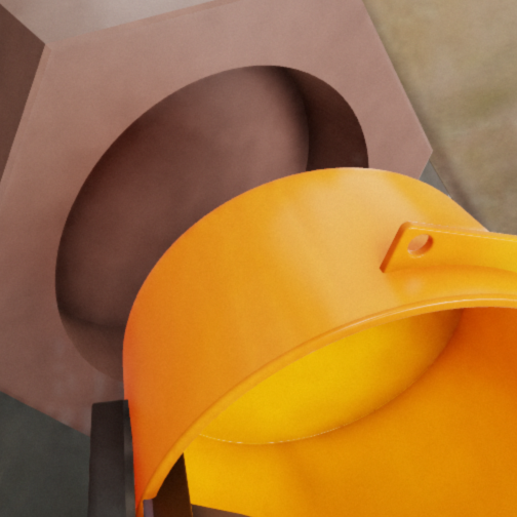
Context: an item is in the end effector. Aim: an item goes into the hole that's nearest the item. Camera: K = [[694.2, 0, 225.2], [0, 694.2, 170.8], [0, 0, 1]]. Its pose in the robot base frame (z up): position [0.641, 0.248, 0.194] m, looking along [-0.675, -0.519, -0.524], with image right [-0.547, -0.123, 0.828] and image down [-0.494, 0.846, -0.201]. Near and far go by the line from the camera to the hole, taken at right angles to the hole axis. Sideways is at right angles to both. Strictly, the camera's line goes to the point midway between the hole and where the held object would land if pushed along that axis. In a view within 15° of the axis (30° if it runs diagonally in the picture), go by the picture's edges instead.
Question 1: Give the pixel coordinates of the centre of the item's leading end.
(305, 318)
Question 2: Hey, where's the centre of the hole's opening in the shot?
(230, 239)
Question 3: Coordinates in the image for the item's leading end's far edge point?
(381, 399)
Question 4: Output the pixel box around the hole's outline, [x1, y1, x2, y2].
[55, 65, 368, 386]
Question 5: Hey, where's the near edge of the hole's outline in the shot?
(120, 134)
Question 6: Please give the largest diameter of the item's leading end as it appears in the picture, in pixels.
357 px
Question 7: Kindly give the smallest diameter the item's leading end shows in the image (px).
251 px
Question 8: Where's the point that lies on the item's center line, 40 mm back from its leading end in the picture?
(383, 482)
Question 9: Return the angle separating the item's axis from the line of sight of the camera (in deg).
47.5°
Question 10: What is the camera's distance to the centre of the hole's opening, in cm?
16.6 cm
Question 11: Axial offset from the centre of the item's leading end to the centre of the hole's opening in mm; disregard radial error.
27.1 mm
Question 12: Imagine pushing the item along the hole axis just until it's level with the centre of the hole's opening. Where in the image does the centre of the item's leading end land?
(238, 253)
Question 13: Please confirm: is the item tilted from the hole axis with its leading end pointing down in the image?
no
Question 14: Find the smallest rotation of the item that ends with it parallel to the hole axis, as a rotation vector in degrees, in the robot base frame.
[15, -8, 7]
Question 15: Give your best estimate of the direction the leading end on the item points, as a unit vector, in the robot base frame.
[-0.18, -0.83, -0.52]
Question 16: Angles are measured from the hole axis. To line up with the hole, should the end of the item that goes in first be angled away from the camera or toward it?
toward
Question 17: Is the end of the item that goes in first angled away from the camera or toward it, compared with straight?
away
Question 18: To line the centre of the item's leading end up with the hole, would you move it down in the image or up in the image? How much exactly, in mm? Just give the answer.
up, 1.0 mm
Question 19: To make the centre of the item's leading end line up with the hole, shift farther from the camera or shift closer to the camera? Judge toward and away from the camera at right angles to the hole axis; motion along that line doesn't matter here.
closer
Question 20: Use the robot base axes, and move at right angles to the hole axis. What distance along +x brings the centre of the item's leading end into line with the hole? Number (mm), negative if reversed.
5.3
